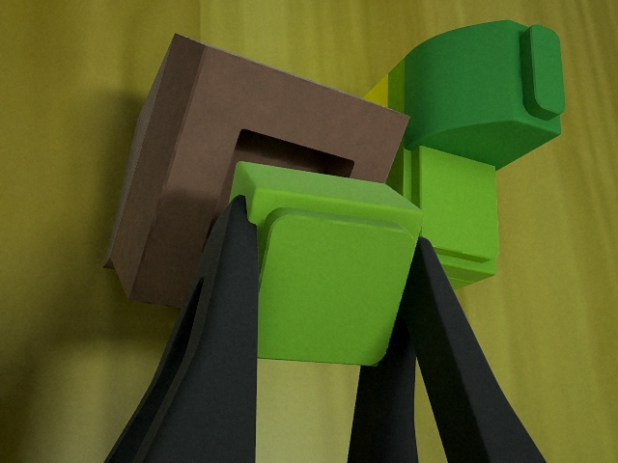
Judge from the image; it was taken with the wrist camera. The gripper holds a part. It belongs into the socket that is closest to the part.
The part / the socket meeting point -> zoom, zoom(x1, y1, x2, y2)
zoom(60, 30, 430, 400)
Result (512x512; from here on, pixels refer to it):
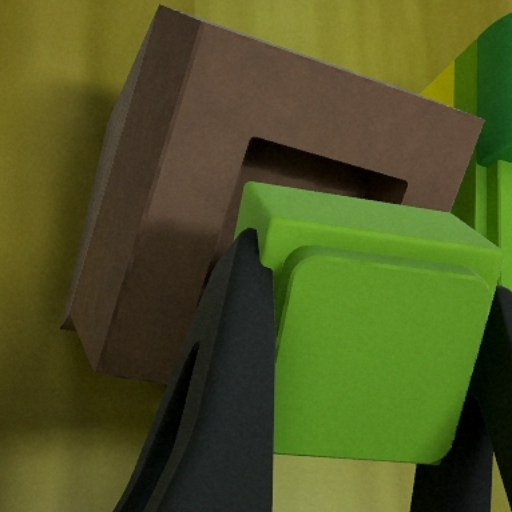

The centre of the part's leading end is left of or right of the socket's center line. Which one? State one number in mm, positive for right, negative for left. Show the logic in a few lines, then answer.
Leading end at (330, 300), socket at (304, 244)
Gap along the axis ≈ 31.6 mm
Pushed straight in, it lands at (260, 235)
Its miss has a component of 44.7 px left
Scale that way ≈ 5.32 px/mm
Offset = 44.7 / 5.32 = 8.4 mm
Answer: -8.4

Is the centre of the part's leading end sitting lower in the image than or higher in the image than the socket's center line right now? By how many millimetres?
higher, 3.0 mm

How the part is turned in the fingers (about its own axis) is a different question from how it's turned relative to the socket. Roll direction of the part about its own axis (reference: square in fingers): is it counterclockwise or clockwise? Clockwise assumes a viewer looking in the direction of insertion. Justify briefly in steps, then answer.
Across its leading end, its midline runs from (224, 287) to (428, 312)
Square in the fingers, that would run from (226, 276) to (425, 322)
So it's rolled about 6° counterclockwise
Answer: counterclockwise

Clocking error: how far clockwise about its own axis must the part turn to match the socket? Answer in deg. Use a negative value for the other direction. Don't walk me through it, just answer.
8

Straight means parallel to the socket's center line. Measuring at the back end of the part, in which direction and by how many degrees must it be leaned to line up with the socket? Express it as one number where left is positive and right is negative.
-9°

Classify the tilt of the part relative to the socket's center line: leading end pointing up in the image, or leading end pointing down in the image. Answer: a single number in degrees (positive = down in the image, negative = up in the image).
2

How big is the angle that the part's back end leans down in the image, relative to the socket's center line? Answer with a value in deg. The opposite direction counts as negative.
-2
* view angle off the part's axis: 25°
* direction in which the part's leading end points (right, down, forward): [-0.26, -0.33, 0.91]
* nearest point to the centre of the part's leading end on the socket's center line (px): (381, 309)
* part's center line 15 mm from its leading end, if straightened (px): (374, 341)
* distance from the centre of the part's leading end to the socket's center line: 8.9 mm
